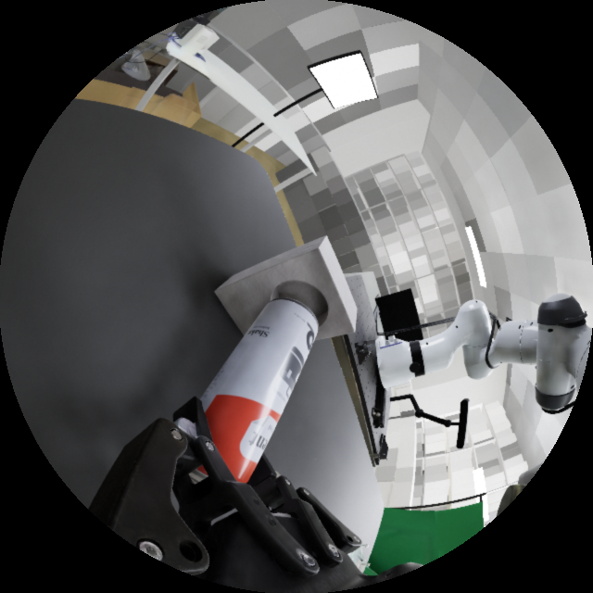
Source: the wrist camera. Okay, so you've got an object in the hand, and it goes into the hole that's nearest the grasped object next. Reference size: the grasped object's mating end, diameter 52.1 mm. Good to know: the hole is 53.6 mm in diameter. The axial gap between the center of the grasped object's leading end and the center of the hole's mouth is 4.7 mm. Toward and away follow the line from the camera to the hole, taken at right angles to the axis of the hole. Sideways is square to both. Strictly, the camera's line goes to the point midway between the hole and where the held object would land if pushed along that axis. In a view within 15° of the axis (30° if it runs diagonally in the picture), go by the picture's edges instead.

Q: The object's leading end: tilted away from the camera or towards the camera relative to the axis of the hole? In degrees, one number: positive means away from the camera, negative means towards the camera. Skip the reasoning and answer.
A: -8
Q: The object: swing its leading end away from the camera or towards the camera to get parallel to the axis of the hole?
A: away
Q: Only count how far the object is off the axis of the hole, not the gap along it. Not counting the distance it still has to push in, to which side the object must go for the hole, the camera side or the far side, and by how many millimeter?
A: To the camera side, 12.4 mm.
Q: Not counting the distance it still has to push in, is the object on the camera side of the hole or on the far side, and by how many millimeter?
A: On the far side, 12.4 mm.
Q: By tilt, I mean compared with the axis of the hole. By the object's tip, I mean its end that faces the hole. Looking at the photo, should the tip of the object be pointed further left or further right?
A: It should be pointed further left.
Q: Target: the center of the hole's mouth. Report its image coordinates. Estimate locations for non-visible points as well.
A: (298, 307)
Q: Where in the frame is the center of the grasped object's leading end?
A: (291, 319)
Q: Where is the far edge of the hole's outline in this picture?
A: (288, 326)
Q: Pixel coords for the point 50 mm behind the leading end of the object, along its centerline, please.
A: (266, 363)
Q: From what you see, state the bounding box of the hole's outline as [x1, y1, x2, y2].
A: [270, 280, 328, 330]
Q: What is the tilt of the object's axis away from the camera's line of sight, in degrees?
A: 50°
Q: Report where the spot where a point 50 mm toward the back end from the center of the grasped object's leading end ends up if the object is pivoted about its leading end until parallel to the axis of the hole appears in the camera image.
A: (270, 359)
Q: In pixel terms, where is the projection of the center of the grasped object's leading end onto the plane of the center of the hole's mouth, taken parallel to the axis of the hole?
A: (293, 316)
